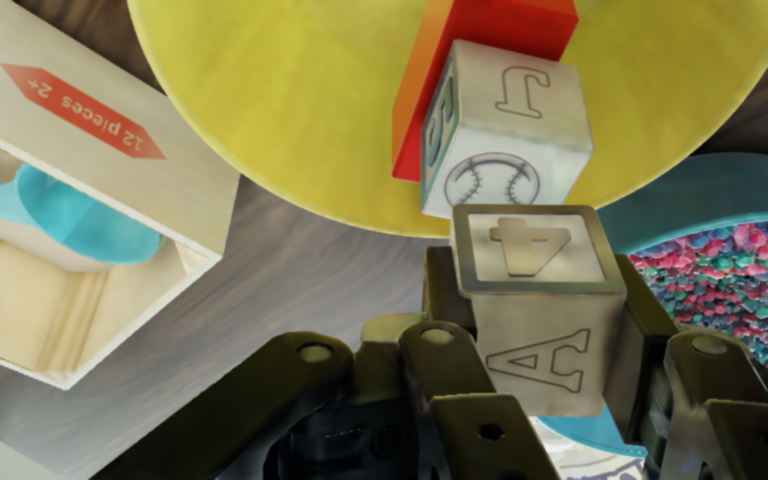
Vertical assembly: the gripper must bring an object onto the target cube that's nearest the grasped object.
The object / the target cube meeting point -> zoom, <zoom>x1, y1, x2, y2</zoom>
<zoom>270, 30, 720, 480</zoom>
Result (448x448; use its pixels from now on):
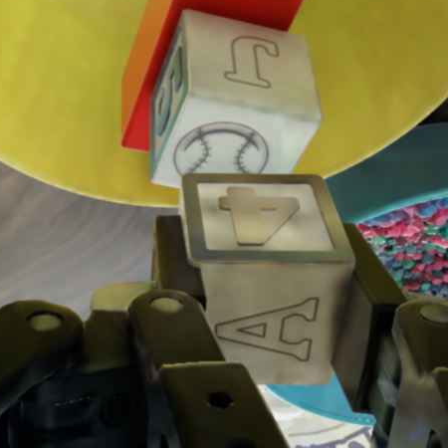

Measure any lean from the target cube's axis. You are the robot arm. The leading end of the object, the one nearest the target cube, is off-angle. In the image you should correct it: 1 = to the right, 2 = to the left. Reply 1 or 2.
1

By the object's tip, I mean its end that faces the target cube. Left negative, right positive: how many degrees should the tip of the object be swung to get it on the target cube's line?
4°

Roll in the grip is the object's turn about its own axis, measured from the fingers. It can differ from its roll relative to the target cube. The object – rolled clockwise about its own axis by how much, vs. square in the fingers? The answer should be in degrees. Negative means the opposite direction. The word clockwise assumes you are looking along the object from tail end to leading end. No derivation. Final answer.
-3

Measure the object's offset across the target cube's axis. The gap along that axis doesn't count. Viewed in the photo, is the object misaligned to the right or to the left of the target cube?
Right

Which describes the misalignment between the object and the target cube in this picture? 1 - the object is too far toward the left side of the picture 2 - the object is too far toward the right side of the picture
2

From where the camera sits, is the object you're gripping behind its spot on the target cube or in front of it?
Behind

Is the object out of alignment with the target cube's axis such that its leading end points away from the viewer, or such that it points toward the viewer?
Away

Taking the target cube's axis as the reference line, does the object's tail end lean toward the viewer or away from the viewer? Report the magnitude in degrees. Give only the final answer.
Toward, 16°

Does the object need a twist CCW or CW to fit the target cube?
It needs a 14° twist CW.

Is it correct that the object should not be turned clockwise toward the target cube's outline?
No

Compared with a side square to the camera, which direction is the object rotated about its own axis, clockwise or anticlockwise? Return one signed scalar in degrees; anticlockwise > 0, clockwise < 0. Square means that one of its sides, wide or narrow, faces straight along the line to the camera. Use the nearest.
-16
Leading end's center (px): (245, 233)
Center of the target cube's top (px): (232, 154)
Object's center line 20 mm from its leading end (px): (258, 290)
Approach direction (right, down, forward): [0.03, -0.75, 0.67]
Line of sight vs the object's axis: 35°
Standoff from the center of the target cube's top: 17 mm
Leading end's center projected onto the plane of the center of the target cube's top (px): (239, 177)
